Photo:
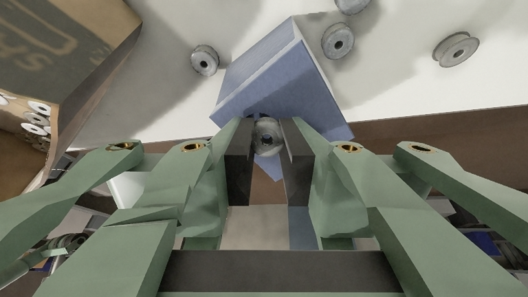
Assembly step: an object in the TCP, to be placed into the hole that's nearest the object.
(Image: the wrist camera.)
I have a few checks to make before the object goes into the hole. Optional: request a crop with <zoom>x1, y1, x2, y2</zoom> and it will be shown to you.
<zoom>210, 70, 320, 180</zoom>
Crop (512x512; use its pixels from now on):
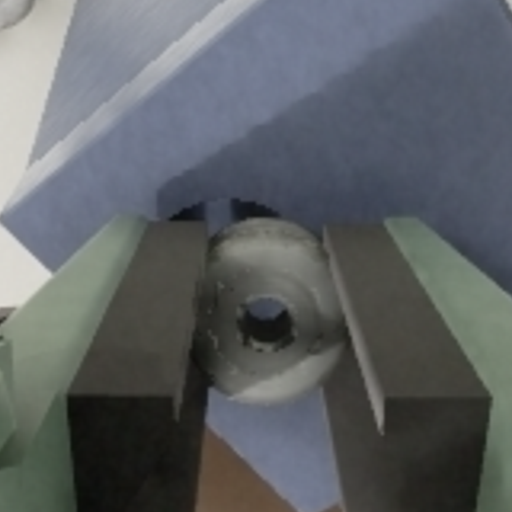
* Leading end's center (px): (265, 298)
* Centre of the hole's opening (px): (228, 284)
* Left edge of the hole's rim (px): (138, 288)
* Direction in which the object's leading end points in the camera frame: [0.01, -0.33, 0.94]
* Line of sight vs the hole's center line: 28 degrees
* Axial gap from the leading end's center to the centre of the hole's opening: 0.5 cm
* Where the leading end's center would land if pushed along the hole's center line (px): (264, 282)
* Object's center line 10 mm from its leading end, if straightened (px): (268, 337)
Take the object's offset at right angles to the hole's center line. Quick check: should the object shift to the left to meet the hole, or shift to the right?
It should shift to the left.
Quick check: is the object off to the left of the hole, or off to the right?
It's off to the right.
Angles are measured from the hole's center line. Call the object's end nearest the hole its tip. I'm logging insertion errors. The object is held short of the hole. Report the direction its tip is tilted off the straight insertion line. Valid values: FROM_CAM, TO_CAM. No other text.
FROM_CAM
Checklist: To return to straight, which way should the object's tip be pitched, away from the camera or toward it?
The tip should be pitched 14° toward the camera.
